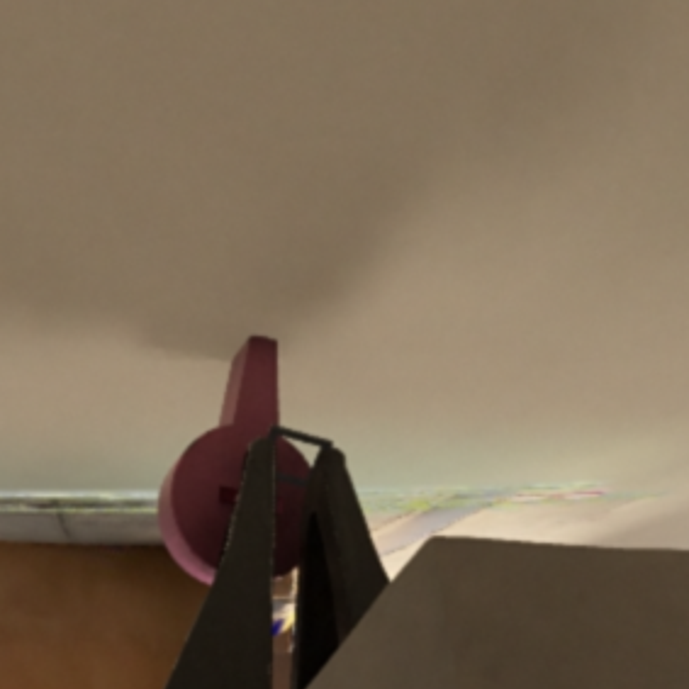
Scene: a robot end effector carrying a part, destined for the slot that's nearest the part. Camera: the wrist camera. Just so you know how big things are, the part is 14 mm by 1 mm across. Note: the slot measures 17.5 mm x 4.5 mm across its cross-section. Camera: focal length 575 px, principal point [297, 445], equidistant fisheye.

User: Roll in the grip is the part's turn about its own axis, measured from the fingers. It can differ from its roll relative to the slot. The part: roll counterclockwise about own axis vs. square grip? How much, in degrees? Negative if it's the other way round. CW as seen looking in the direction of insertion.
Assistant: -10
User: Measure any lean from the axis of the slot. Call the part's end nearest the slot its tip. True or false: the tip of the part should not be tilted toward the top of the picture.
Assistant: False
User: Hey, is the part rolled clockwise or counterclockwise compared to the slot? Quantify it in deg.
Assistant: 12° clockwise
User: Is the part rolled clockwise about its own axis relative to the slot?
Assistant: yes
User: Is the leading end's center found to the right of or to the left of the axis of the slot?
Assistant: right
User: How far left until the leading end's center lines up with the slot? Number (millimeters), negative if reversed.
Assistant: 4.1
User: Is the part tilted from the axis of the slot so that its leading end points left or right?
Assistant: right
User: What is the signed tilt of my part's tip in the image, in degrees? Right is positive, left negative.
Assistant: 11°
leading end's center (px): [283, 480]
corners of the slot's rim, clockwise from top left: [220, 485], [283, 497], [282, 513], [218, 502]
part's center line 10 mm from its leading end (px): [293, 457]
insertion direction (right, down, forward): [-0.43, 0.32, 0.84]
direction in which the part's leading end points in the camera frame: [-0.23, 0.57, 0.79]
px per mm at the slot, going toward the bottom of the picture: 3.8
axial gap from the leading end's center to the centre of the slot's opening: 11.1 mm
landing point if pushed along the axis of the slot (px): [266, 491]
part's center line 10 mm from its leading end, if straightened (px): [301, 468]
